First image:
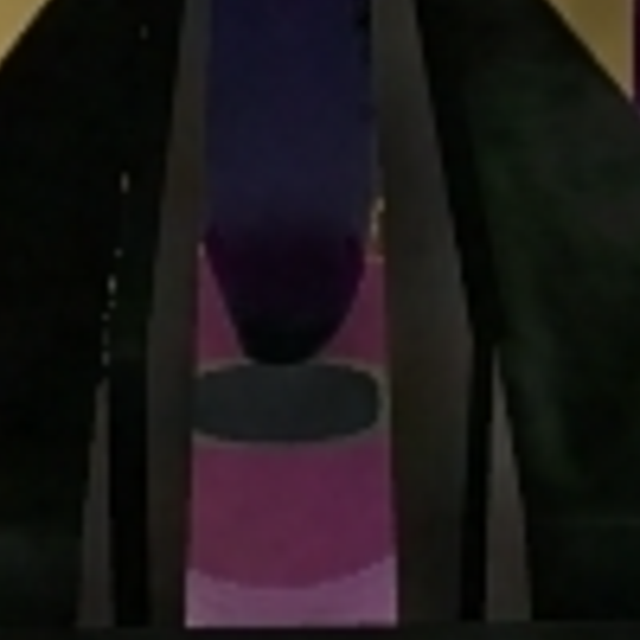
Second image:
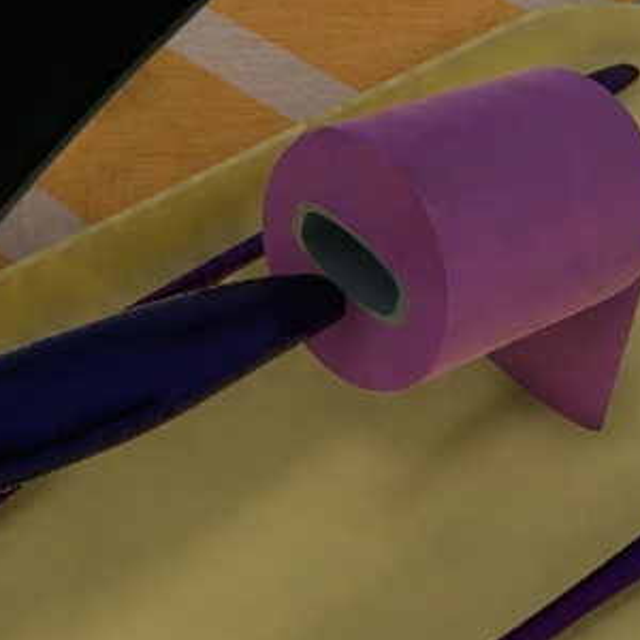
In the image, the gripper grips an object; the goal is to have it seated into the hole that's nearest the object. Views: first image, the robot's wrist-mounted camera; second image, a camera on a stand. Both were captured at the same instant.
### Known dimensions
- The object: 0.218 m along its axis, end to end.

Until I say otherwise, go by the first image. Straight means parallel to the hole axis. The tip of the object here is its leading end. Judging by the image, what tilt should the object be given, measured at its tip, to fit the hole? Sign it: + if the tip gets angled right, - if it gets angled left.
2°
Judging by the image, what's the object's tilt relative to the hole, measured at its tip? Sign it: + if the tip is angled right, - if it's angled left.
-2°
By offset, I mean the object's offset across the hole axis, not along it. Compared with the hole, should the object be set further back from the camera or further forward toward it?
Further forward
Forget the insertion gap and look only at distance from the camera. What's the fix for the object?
Move it toward the camera.
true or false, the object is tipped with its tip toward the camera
true
